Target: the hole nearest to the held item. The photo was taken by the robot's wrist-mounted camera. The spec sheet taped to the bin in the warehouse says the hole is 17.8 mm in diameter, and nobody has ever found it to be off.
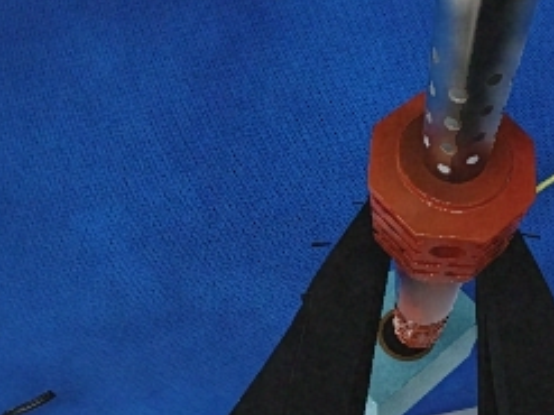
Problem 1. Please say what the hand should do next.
Swing the held item's rear end 12° further from the camera, pivoting on its leading end. Shift the held item 0.004 m to the left. Then guide it straight in.
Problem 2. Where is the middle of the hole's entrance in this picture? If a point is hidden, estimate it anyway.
[407, 332]
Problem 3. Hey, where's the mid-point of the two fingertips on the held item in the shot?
[436, 222]
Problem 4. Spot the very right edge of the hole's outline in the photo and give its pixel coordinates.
[431, 336]
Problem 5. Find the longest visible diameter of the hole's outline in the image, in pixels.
49 px
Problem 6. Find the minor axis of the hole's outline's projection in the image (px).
45 px
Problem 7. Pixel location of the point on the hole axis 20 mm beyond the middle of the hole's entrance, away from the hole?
[410, 308]
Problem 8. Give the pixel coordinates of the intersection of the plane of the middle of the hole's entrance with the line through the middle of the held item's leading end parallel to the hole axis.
[416, 334]
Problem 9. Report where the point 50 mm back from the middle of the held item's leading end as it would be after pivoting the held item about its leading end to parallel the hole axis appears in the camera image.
[433, 246]
